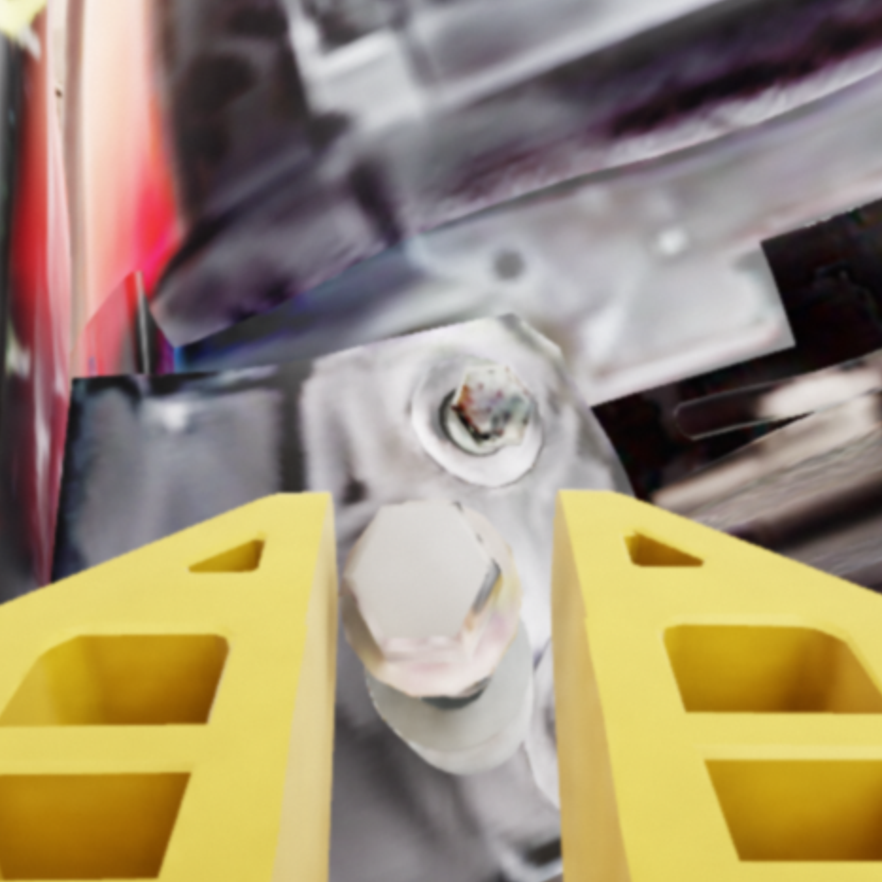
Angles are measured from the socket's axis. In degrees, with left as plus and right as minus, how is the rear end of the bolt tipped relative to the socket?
+2°
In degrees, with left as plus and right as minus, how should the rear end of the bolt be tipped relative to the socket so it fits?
-2°
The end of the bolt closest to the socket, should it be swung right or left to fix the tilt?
It should be swung left.
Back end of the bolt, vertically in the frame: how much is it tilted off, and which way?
3°, up
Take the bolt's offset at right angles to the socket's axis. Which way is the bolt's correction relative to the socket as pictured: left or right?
Left
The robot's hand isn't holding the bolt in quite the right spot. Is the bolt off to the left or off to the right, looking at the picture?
It's off to the right.
